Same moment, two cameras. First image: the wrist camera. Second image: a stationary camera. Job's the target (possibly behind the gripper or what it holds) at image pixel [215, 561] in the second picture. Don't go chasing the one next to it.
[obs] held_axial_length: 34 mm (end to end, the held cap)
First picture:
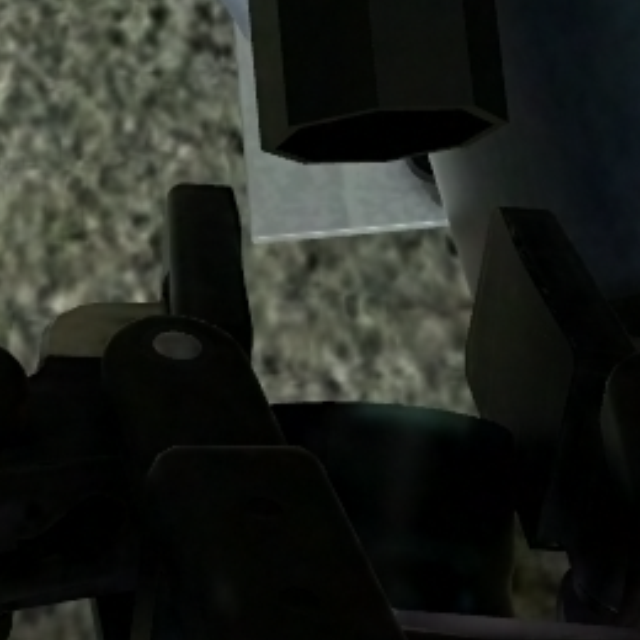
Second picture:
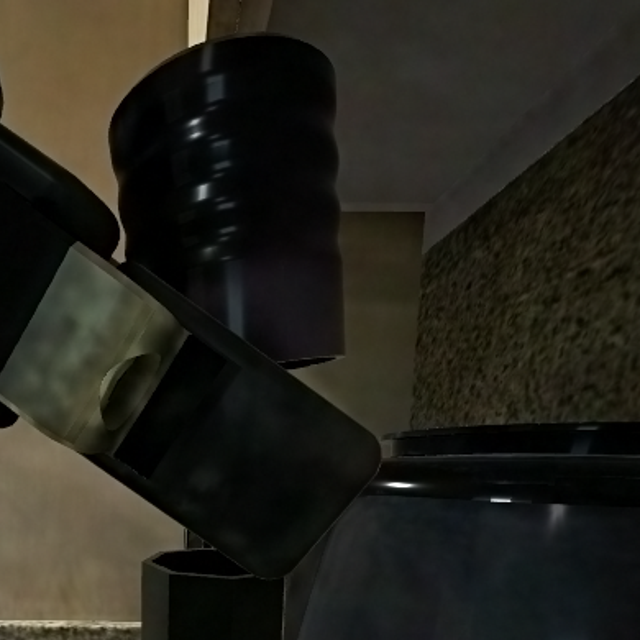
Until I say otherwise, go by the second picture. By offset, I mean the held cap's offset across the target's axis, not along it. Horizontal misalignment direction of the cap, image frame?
right
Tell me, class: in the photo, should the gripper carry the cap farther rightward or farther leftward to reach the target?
It should carry it farther leftward.
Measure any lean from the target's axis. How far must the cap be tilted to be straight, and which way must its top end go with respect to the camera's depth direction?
8 degrees, top end away from the camera
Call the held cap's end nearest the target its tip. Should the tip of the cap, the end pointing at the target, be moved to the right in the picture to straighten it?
No
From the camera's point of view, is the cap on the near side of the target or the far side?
The near side.
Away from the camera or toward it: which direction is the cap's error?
Toward the camera.
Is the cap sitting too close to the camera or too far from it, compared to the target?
Too close
